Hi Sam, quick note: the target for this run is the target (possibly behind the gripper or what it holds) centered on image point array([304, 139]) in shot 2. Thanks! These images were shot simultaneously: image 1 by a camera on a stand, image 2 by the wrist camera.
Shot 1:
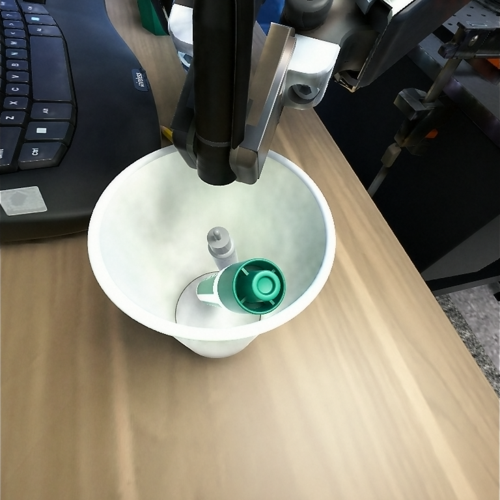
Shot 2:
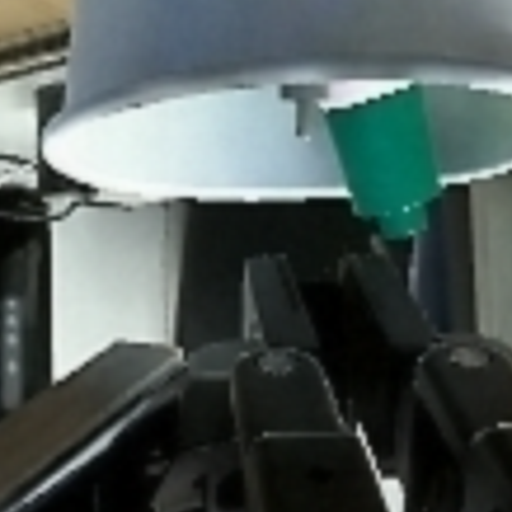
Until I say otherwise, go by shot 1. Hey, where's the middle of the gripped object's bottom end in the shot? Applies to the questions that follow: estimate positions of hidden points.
(218, 171)
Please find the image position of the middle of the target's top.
(216, 230)
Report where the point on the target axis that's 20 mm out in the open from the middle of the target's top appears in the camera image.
(216, 194)
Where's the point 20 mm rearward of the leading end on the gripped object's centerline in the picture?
(219, 106)
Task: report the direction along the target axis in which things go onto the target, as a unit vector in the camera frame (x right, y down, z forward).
[-0.10, 0.52, 0.85]
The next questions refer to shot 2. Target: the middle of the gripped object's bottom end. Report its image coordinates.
(309, 288)
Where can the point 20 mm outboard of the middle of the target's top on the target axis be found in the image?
(308, 252)
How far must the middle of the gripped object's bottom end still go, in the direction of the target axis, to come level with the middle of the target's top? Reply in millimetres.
26.4 mm
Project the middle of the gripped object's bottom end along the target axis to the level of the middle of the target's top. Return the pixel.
(303, 135)
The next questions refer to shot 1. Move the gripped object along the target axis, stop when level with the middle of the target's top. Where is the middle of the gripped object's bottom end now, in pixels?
(217, 224)
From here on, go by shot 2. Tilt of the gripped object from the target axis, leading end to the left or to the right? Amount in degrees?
0°
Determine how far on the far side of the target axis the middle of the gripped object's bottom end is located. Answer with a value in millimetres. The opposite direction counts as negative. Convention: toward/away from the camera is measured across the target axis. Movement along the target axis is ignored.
-3.1
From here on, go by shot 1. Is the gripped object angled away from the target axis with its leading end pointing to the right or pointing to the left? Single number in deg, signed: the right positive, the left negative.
-1
